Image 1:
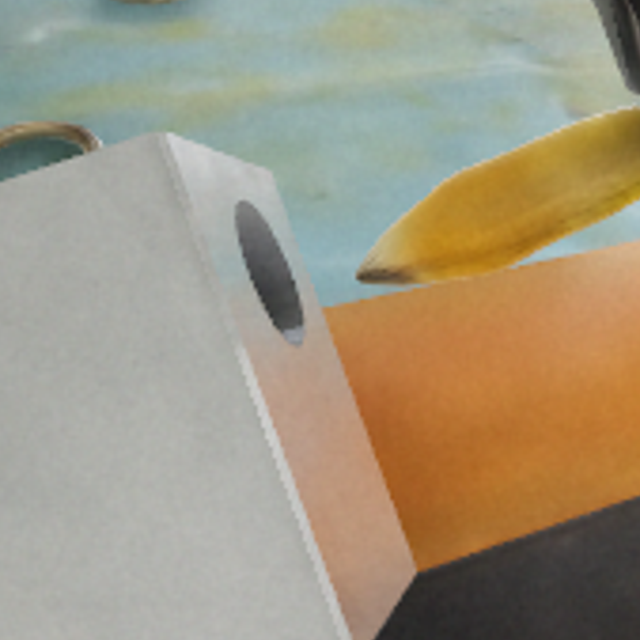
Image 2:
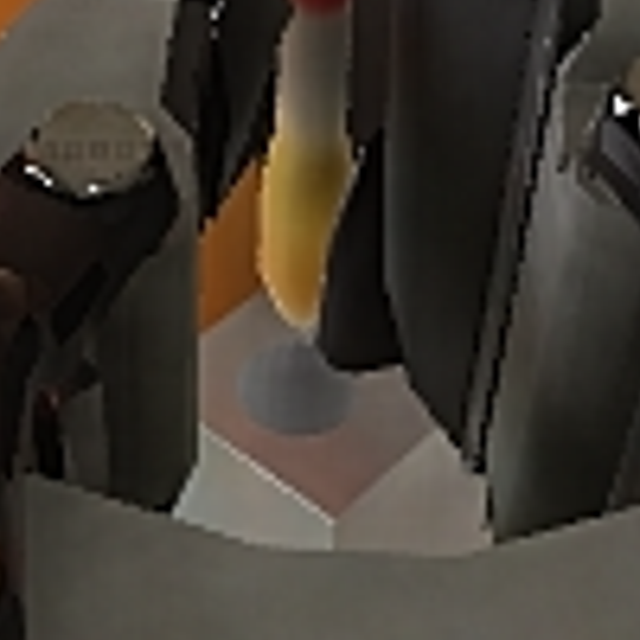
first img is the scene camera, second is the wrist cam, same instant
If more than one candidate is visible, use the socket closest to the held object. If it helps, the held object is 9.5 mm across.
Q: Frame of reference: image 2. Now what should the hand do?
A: Swing the held object's rear end 6° away from the camera, pivoting on its leading end. Shift the held object 3.4 mm towards the camera. Then slide it straight in.
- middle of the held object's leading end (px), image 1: [354, 279]
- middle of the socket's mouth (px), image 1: [271, 273]
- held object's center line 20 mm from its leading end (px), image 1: [560, 186]
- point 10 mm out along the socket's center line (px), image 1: [384, 233]
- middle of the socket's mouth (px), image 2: [298, 388]
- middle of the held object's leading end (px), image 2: [301, 328]
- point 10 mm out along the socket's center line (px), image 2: [300, 325]
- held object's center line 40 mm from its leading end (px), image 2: [316, 64]
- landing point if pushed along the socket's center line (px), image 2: [300, 364]
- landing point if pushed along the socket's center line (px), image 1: [289, 302]
